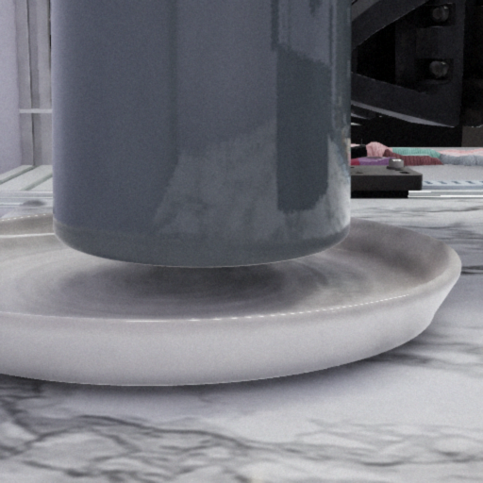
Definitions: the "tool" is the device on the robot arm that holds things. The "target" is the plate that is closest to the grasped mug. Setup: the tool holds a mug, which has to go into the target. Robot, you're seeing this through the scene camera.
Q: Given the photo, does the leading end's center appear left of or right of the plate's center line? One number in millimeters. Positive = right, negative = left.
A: +10

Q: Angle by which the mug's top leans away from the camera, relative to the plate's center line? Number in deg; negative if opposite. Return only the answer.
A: -4

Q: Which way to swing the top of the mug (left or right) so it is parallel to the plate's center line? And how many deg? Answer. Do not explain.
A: 0 degrees

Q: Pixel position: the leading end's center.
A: (202, 228)

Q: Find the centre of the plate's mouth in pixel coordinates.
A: (171, 245)

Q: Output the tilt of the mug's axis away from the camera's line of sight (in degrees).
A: 76 degrees

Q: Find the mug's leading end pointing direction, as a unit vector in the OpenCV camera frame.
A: [-0.01, 0.97, 0.25]

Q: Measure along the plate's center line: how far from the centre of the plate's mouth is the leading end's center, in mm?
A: 6 mm

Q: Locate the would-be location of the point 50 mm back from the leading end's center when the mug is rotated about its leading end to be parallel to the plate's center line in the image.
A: (201, 73)

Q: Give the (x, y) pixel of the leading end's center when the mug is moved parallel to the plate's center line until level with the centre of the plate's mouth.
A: (202, 245)
